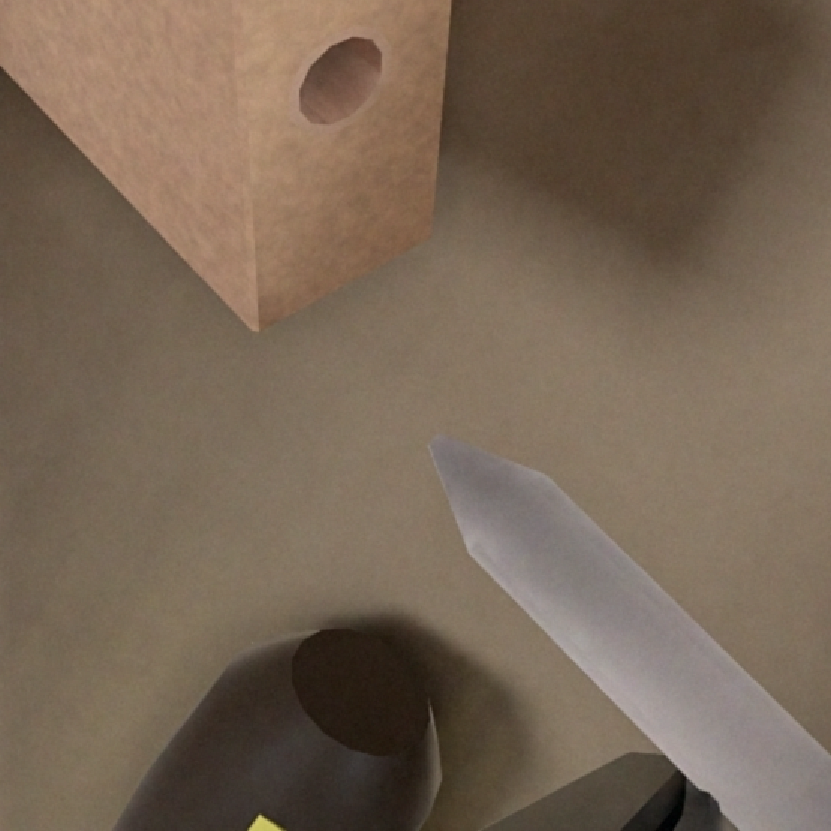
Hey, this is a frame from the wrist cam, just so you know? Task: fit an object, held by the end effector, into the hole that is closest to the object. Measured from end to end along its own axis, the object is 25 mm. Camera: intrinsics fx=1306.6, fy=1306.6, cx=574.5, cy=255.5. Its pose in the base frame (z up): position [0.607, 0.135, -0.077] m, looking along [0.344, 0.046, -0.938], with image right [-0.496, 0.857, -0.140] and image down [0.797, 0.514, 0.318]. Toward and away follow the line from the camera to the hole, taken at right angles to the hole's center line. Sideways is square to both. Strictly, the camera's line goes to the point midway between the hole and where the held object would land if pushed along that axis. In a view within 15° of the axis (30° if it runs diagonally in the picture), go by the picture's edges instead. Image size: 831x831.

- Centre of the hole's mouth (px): x=341, y=81
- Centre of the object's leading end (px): x=434, y=439
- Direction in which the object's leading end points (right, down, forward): [-0.72, -0.67, 0.21]
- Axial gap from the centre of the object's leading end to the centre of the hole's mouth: 18.4 mm
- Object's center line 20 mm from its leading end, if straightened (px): x=816, y=826
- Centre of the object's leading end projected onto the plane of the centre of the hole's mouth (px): x=179, y=181

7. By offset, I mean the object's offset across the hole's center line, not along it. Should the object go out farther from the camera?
Yes

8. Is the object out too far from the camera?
No

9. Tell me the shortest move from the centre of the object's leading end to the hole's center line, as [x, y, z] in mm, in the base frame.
[-6.1, 3.4, -6.2]

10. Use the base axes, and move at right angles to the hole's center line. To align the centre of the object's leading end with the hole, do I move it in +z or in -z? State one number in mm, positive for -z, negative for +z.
6.2

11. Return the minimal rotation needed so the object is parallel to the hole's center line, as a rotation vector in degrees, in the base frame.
[12, -3, 6]

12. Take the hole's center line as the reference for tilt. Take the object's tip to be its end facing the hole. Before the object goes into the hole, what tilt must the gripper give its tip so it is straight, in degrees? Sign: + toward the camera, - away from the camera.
-14°

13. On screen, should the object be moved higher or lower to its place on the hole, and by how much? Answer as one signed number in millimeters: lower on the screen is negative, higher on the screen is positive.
+8.7 mm

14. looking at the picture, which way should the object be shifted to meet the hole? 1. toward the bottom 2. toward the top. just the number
2

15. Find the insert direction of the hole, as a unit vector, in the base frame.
[0.02, -0.87, -0.49]

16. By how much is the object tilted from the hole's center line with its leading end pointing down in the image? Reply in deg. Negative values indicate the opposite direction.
-1
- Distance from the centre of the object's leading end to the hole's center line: 9.3 mm
